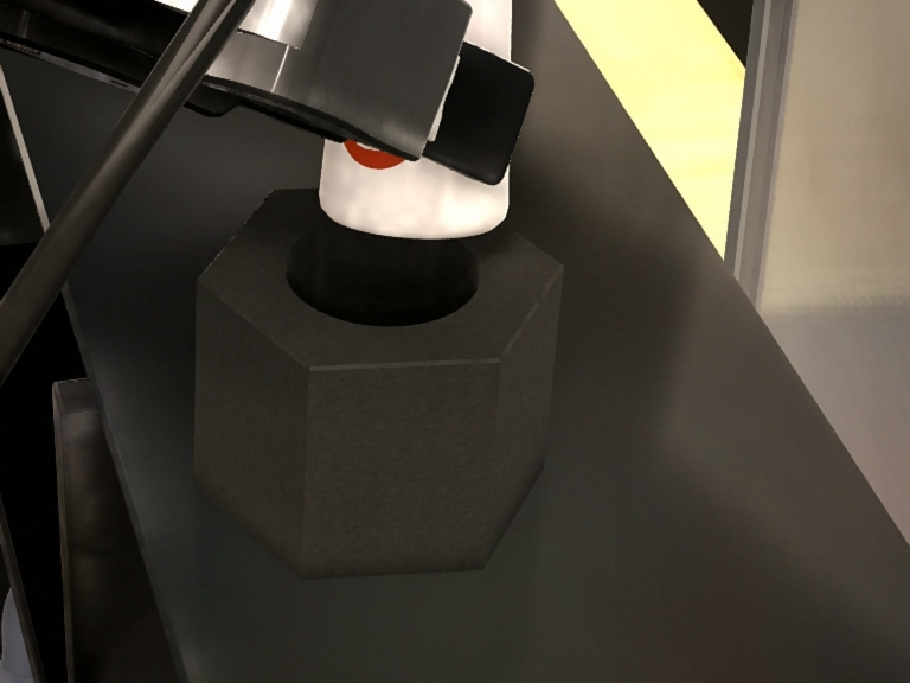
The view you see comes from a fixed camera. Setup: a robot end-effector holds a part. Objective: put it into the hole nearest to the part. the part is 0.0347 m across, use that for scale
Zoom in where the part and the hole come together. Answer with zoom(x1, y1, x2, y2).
zoom(190, 10, 590, 410)
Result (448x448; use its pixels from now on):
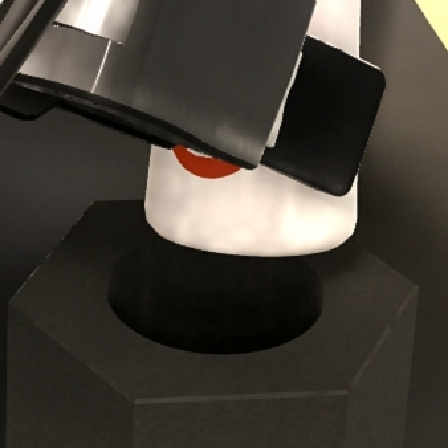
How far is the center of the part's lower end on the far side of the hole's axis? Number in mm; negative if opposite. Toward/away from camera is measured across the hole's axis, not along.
2.9
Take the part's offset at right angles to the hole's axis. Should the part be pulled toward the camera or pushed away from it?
pulled
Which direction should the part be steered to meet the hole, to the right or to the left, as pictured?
It should be steered to the left.
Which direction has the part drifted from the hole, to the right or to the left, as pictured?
It has drifted to the right.
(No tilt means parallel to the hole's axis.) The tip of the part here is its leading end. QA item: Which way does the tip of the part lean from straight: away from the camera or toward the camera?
The tip leans 18° toward the camera.
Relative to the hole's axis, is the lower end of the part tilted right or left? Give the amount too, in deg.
0°
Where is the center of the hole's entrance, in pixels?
[215, 291]
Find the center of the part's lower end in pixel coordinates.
[249, 234]
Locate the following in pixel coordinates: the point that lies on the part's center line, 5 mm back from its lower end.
[251, 205]
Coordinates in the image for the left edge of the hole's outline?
[105, 284]
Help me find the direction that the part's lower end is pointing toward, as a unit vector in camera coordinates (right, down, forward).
[-0.06, 0.96, 0.29]
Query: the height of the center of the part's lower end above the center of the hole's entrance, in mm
9.7 mm
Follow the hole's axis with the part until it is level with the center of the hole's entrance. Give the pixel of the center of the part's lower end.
[246, 283]
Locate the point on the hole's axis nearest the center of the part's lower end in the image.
[218, 242]
